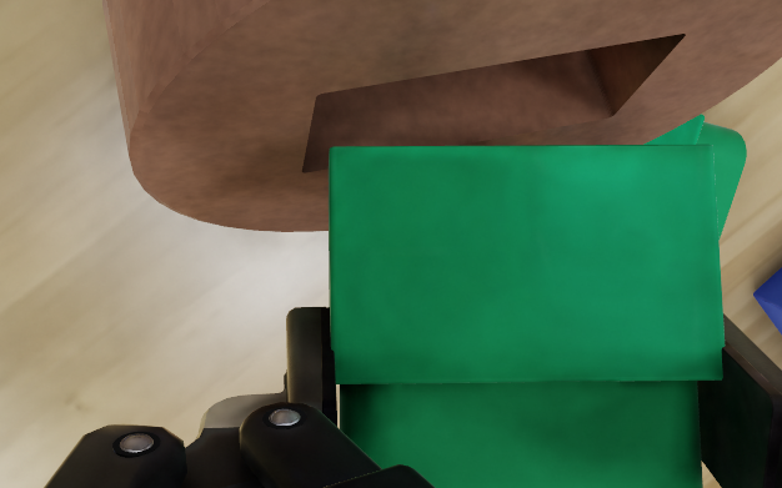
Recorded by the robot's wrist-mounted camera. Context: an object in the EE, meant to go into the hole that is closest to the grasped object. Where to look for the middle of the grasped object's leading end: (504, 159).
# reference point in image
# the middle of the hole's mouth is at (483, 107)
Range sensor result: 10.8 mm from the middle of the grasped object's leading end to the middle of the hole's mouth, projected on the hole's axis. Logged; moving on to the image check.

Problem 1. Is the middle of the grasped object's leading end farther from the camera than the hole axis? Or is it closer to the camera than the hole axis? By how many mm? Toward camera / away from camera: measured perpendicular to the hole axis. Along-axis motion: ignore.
0 mm
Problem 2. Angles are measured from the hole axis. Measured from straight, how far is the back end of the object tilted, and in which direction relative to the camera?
9°, away from the camera
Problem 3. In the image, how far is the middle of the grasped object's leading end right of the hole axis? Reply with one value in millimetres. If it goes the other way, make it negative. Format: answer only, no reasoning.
1
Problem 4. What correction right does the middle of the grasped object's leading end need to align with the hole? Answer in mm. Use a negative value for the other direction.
-1
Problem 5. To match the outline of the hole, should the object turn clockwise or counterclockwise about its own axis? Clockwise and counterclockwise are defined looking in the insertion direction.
Clockwise
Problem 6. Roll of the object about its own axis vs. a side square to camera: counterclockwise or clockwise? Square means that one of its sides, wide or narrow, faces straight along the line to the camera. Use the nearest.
Clockwise
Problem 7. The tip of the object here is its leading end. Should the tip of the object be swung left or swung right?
It should be swung left.
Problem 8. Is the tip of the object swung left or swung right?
It's swung right.
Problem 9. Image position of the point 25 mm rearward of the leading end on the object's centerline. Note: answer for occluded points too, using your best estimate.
(508, 300)
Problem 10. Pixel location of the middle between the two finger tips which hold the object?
(498, 349)
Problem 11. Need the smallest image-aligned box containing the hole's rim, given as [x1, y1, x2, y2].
[301, 32, 688, 173]
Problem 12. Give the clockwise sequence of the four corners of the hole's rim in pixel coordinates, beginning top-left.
(316, 94), (688, 32), (612, 117), (301, 173)
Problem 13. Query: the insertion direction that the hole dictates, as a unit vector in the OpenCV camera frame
[-0.23, -0.92, 0.32]
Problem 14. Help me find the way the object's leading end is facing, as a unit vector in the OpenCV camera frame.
[-0.01, -0.99, 0.12]
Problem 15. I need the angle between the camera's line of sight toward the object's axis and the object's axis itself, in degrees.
82
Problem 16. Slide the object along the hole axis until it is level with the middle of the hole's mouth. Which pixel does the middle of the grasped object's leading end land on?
(487, 106)
